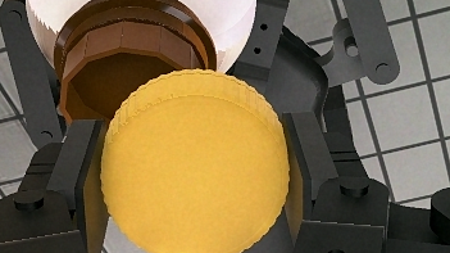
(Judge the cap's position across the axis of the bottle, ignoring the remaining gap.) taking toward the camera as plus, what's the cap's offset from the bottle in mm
+4.0 mm
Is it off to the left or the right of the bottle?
right
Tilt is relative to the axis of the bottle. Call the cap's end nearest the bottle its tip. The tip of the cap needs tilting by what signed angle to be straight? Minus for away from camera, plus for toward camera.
+22.1°
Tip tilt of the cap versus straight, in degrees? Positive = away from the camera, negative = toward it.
+22.1°
